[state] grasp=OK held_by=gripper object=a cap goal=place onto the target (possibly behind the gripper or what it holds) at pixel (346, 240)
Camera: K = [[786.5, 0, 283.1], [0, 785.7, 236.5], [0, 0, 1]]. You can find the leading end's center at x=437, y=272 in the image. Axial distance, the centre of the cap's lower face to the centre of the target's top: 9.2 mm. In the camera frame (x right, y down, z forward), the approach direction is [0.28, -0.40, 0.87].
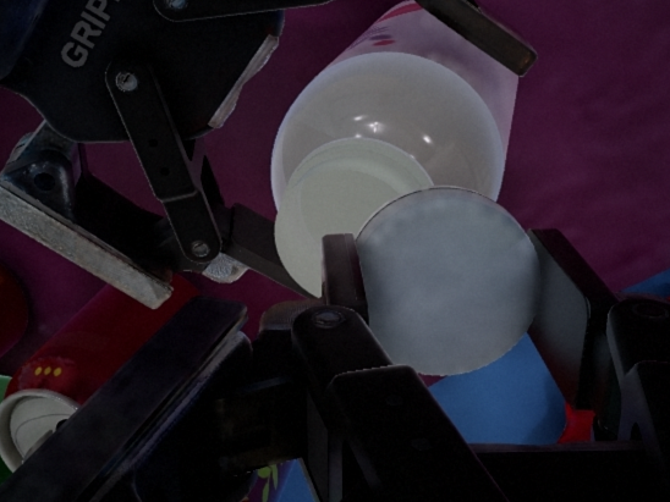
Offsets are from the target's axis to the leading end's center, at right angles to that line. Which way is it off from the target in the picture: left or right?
Right

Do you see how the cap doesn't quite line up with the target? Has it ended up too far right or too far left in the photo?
It's ended up too far right.

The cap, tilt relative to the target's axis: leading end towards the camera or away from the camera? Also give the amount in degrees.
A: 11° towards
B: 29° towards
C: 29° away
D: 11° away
D

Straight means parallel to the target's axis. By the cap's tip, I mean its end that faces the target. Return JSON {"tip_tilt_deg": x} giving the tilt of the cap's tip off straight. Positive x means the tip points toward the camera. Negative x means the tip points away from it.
{"tip_tilt_deg": -11}

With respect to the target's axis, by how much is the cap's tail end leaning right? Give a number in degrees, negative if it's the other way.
11

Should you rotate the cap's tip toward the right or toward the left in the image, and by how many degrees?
Toward the right, 11°
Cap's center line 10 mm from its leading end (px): x=444, y=289
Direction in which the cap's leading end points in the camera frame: [0.04, -0.30, 0.95]
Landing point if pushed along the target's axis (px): x=441, y=254
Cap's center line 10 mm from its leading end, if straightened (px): x=432, y=294
